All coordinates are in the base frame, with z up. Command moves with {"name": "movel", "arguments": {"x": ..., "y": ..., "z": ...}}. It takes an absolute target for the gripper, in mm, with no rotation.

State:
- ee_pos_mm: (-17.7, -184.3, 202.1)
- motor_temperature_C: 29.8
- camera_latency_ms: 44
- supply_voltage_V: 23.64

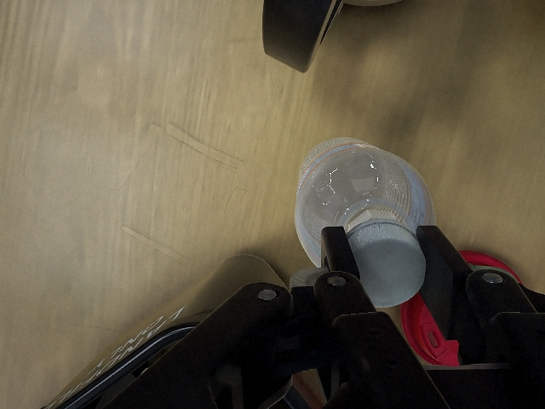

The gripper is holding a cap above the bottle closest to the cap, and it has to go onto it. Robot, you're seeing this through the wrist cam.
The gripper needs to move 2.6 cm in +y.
{"name": "movel", "arguments": {"x": -17.7, "y": -158.3, "z": 202.1}}
